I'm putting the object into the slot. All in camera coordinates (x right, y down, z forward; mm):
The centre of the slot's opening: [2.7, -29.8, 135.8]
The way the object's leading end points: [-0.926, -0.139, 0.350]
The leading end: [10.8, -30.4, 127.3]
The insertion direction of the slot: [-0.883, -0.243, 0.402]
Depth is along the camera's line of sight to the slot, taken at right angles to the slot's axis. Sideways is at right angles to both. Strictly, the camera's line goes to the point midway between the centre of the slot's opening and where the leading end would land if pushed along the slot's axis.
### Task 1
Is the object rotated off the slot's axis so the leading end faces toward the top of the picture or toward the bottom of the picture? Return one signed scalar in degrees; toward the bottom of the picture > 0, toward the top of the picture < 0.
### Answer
5
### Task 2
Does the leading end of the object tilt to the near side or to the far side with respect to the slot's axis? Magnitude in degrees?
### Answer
5 degrees to the near side
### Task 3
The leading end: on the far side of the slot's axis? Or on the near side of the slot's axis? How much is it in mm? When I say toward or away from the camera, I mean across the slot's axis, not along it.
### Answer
4 mm to the near side
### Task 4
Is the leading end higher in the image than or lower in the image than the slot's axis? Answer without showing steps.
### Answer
higher
